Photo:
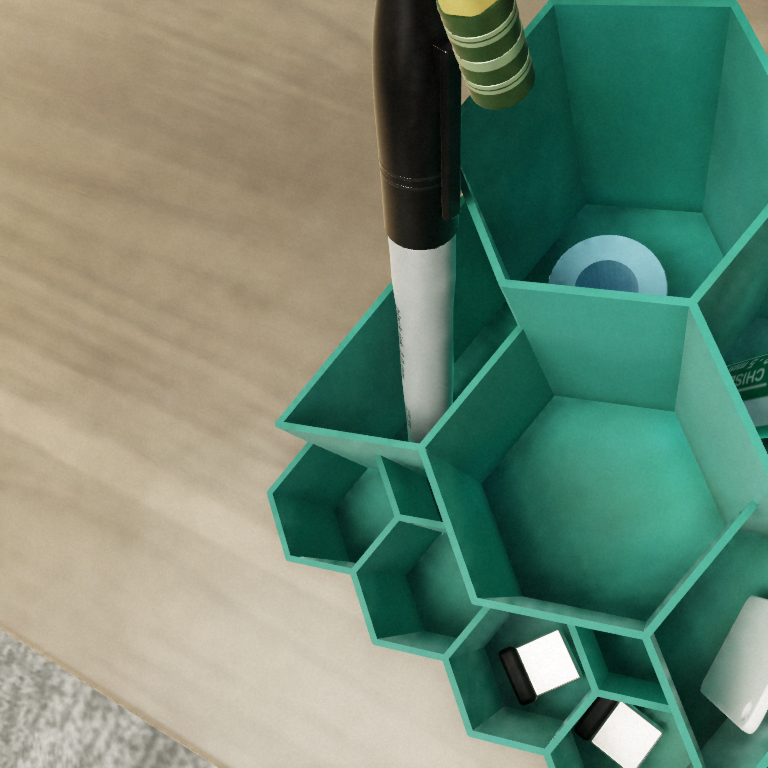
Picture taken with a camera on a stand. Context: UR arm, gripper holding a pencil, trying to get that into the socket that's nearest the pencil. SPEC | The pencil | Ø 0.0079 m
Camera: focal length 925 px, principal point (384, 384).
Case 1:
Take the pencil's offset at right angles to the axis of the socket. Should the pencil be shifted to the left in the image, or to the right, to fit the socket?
It should be shifted to the right.
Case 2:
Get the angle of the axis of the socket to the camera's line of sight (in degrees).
19°
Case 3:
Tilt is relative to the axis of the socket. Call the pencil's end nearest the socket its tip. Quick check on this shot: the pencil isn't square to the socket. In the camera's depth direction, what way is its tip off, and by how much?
Toward the camera, 11°
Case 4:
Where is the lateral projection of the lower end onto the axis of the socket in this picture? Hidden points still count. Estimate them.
(573, 40)
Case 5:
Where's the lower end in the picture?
(502, 84)
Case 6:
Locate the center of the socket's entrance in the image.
(606, 289)
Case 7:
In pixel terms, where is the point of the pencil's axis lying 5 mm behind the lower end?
(493, 54)
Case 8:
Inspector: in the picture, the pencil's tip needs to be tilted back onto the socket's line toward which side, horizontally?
Left
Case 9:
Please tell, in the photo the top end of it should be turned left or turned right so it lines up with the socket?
right
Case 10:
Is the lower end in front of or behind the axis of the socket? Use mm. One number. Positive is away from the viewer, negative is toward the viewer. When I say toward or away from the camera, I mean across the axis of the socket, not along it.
-3
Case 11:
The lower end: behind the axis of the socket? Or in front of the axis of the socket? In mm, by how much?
In front, 3 mm
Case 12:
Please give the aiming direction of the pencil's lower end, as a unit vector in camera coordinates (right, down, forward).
[0.33, 0.38, 0.86]
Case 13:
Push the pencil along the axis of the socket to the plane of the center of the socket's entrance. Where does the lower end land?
(566, 312)
